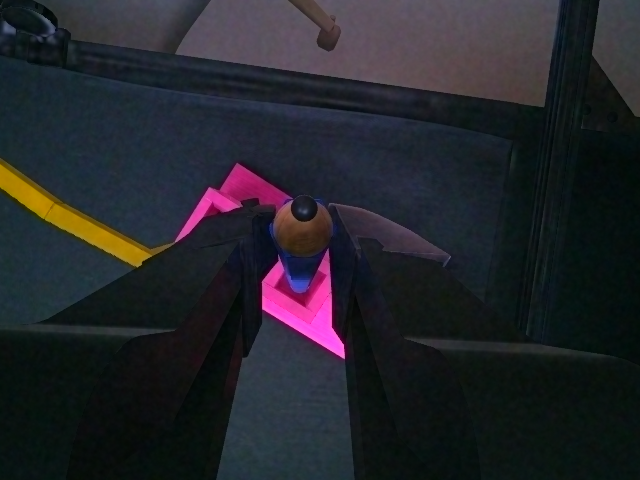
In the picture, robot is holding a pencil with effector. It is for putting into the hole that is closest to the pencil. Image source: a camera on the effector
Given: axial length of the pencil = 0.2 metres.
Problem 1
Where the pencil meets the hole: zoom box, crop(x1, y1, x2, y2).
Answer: crop(260, 230, 360, 330)
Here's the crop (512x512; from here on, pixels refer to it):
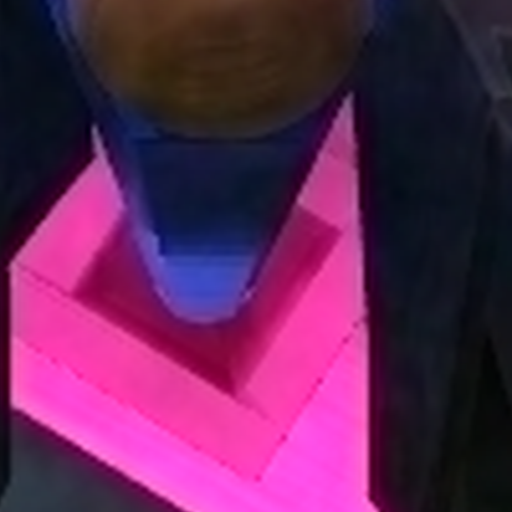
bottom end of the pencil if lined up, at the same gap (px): [206, 267]
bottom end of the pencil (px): [204, 272]
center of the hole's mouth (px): [205, 264]
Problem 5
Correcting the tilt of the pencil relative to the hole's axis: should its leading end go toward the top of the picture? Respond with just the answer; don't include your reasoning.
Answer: yes
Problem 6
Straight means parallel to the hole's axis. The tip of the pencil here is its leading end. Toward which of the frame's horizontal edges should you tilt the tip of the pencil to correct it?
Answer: Toward the top edge
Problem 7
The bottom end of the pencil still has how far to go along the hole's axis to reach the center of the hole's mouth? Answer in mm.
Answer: Unclear when looking along the axis: probably 0 to 21 mm. A look from the side would help.
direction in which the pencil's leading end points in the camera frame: [-0.04, 0.14, 0.99]
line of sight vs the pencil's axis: 3°
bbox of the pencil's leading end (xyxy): [154, 222, 255, 323]
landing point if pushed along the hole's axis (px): [203, 269]
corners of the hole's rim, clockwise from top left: [176, 133], [336, 234], [235, 393], [74, 294]
